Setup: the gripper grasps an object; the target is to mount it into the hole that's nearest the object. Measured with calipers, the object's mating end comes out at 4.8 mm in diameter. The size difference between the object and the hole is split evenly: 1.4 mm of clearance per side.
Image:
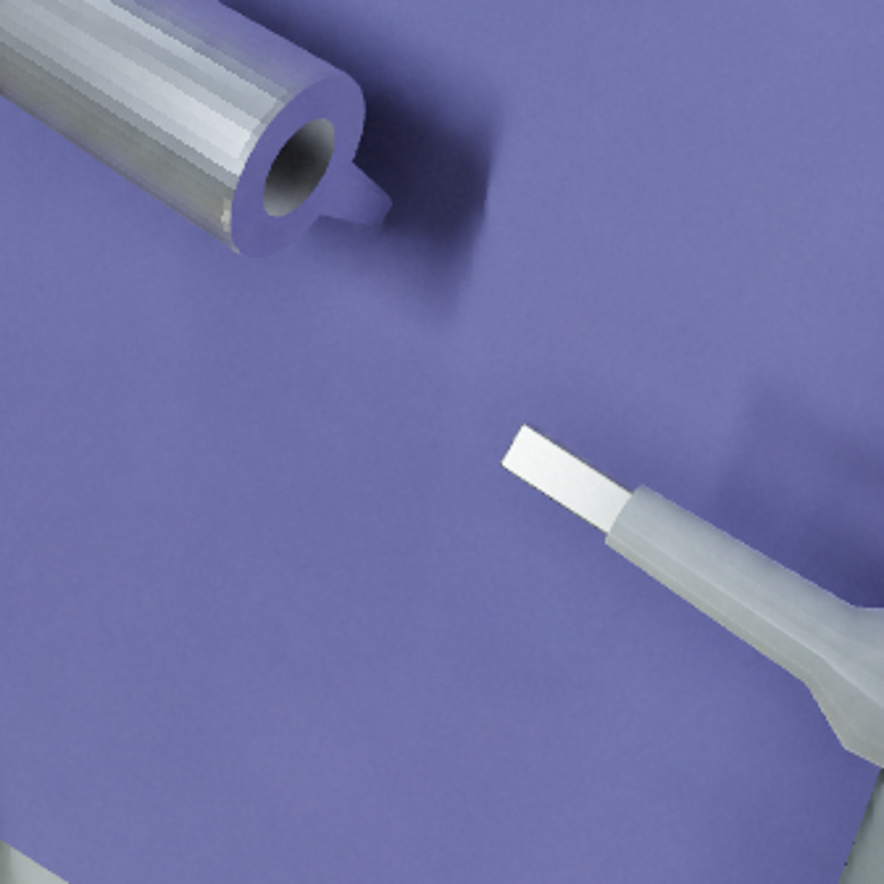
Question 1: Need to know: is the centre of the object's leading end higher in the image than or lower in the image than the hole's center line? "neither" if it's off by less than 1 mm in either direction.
lower
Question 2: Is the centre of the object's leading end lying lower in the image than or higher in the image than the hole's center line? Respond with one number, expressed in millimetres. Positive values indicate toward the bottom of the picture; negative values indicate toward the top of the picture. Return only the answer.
7.5
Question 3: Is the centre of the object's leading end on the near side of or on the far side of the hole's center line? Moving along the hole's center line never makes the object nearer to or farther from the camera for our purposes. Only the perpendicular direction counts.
near side
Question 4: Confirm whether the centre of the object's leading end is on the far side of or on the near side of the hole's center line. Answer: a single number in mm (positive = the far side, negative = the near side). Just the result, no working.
-6.7
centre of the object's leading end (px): (513,442)
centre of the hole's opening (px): (299,168)
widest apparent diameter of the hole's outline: 111 px
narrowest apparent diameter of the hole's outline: 50 px
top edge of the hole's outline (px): (330,121)
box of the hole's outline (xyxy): [262, 118, 335, 216]
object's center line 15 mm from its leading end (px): (728,581)
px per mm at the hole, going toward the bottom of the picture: 14.5
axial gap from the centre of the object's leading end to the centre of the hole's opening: 25.2 mm
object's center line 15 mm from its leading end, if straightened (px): (730,579)
